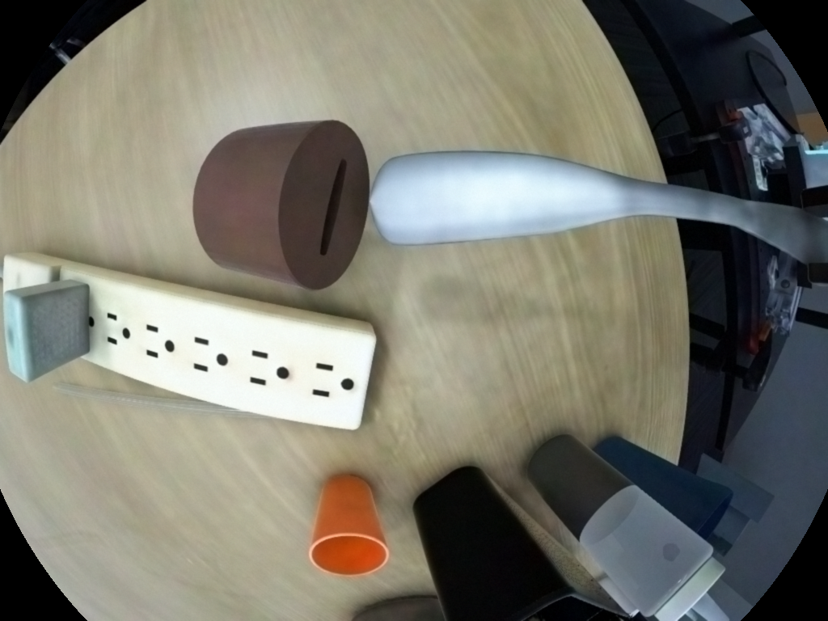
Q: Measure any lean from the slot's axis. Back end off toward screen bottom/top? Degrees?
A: Toward screen top, 12°
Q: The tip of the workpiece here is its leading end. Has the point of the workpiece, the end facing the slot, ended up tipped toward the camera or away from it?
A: Toward the camera
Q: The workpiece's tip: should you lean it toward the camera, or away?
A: away
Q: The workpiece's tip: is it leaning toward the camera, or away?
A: toward
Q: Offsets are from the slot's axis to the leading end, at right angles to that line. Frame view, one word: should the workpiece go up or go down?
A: down
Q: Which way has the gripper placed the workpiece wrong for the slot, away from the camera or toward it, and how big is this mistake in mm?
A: Toward the camera, 1.6 mm.
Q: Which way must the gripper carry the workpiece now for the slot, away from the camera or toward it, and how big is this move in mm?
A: Away from the camera, 1.6 mm.
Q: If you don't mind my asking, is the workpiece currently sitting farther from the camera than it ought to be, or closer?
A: closer
